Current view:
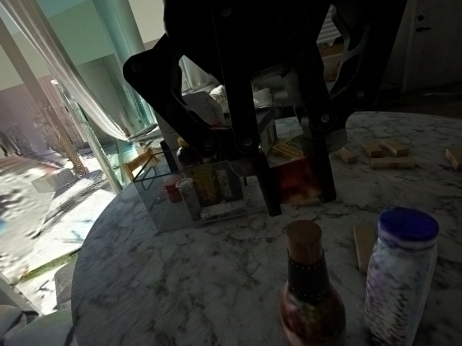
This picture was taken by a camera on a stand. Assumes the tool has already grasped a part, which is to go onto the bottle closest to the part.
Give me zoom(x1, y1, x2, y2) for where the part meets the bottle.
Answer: zoom(240, 140, 360, 260)
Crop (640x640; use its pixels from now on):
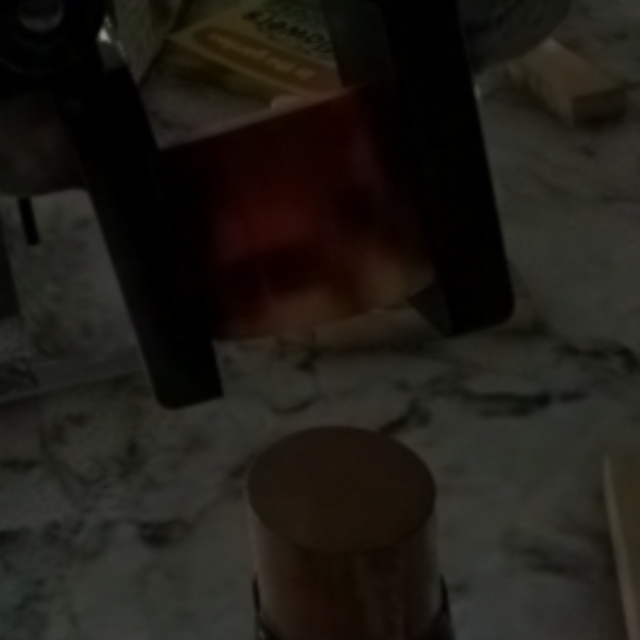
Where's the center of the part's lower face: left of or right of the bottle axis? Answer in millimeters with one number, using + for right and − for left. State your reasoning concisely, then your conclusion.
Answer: Bottom at (314, 300), bottle at (337, 484)
Gap along the axis ≈ 26.0 mm
Pushed straight on, it lands at (332, 485)
Its miss has a component of 4.8 px left
Scale that way ≈ 9.0 px/mm
Offset = 4.8 / 9.0 = 0.5 mm
Final answer: -0.5
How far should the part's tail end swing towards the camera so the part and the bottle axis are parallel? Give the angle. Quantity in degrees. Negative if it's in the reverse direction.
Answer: 23
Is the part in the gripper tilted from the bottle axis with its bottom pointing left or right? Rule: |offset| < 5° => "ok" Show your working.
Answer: Bottom at (314, 300)
20 mm back along its center line: (257, 122)
If it were straight, that would be at (297, 134)
The difference has a component of 39.4 px left
At about 10.1 px/mm, that's 39.4 / 10.1 = 3.9 mm
Its tail end leans asin(3.9 / 20) = 11° that way, so its bottom points right
Final answer: right
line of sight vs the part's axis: 78°
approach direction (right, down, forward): [0.22, 0.87, 0.43]
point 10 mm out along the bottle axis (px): (330, 417)
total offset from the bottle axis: 0.6 mm
